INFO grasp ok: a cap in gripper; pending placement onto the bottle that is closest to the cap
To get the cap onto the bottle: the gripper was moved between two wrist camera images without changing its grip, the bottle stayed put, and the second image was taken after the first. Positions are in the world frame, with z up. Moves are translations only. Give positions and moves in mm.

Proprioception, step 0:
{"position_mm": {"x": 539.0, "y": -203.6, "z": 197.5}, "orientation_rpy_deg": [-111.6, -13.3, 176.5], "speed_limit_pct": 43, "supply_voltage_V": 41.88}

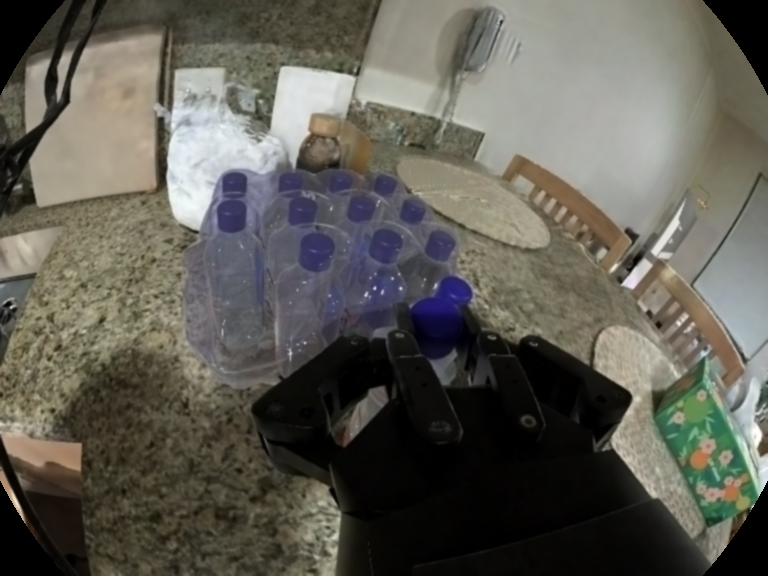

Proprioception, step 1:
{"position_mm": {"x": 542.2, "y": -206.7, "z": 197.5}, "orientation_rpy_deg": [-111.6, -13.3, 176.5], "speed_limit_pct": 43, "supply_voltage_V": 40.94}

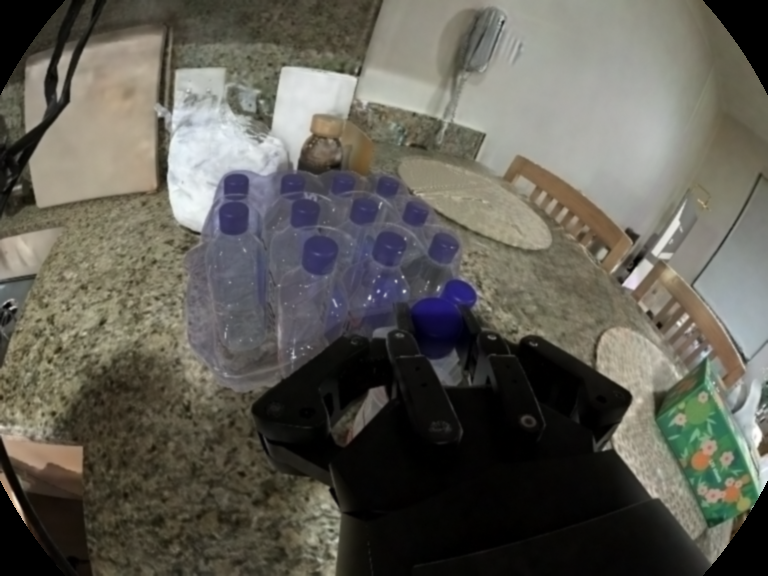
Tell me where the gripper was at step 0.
{"x": 539.0, "y": -203.6, "z": 197.5}
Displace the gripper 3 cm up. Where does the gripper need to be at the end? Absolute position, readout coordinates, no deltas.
{"x": 542.2, "y": -206.7, "z": 227.5}
